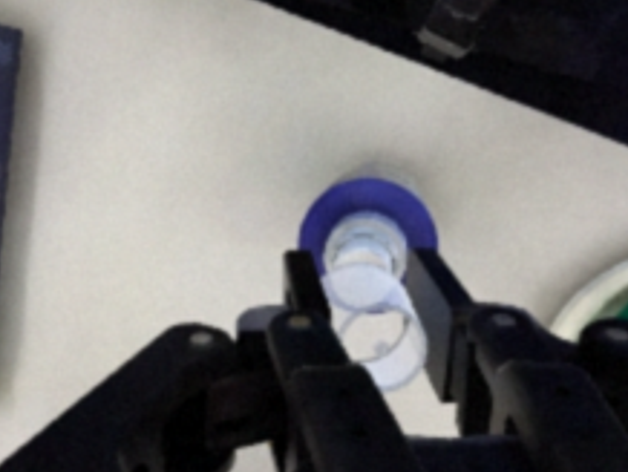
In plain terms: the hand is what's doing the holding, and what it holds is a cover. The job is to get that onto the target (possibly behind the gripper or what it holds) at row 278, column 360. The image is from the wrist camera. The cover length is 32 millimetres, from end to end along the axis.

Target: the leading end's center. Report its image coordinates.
(358, 312)
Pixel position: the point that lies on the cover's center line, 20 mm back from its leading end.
(371, 333)
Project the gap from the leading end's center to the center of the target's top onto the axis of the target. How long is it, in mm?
Hard to tell when looking along the axis: probably 15 to 36 mm. A look from the side would settle it.
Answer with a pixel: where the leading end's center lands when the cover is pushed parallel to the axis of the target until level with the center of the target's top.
(362, 287)
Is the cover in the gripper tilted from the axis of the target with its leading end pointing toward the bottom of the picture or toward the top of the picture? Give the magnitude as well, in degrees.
down, 2.3°
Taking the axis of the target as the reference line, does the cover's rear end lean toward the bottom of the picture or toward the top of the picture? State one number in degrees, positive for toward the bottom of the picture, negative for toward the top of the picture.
-2.3
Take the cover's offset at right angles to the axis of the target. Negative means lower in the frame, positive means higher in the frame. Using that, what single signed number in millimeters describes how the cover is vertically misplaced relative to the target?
-3 mm
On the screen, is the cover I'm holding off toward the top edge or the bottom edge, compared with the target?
bottom
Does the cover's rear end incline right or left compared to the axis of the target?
right
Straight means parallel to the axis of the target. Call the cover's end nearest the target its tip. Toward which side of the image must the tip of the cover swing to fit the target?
Right
